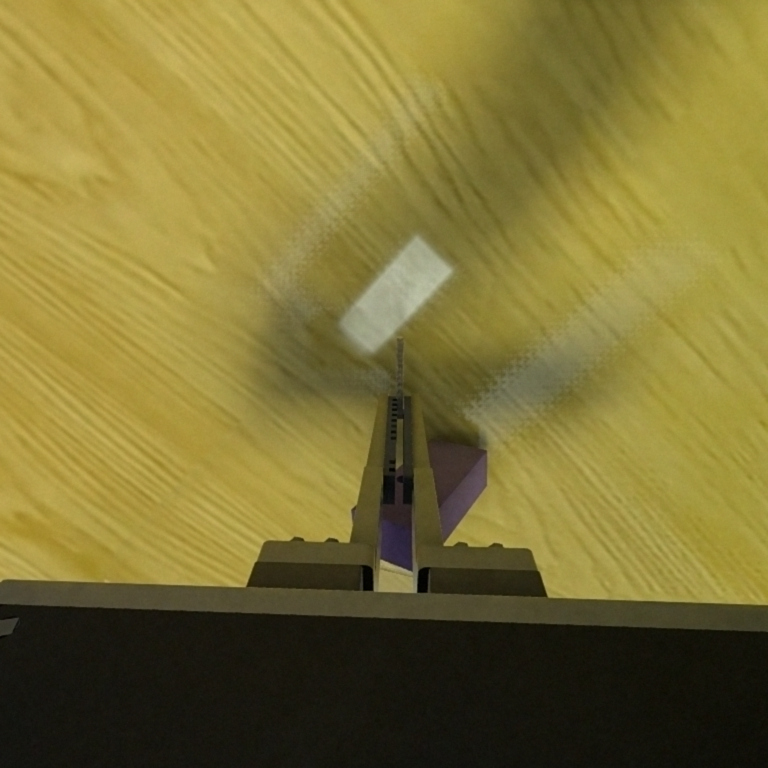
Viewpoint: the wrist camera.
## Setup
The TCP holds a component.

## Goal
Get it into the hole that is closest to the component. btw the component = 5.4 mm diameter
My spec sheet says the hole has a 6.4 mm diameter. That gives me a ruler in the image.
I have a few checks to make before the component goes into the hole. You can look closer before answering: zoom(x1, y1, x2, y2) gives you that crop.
zoom(350, 350, 520, 520)
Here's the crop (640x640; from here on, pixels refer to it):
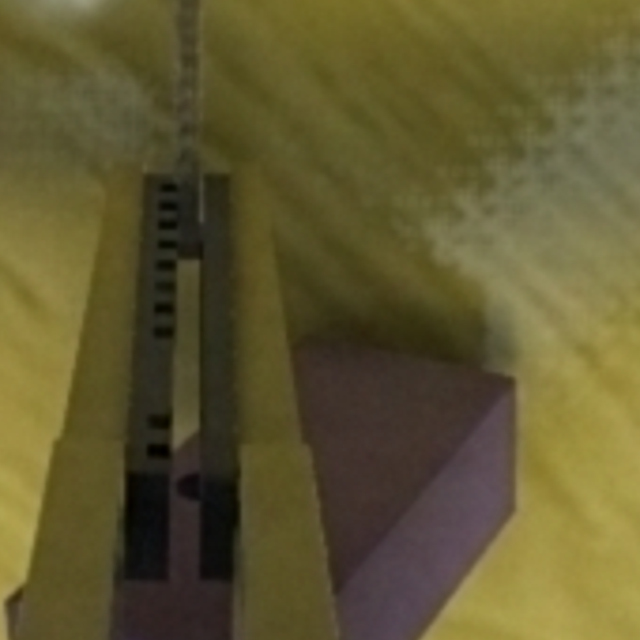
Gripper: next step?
Swing the component's back end 4 degrees left and 7 degrees to the far side, pivoting on its leading end. Move the component 0.35 cm to the near side. Then push it straight in.
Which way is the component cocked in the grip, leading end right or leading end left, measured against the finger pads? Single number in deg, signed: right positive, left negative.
0
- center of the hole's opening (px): (201, 485)
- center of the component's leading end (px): (185, 253)
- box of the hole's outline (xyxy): [174, 471, 229, 500]
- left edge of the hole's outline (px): (173, 487)
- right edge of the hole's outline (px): (229, 484)
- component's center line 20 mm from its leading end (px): (187, 92)
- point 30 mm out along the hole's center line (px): (186, 249)
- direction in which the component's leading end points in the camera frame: [0.01, 0.90, 0.43]
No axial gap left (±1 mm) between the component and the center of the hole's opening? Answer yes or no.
no
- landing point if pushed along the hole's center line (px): (199, 470)
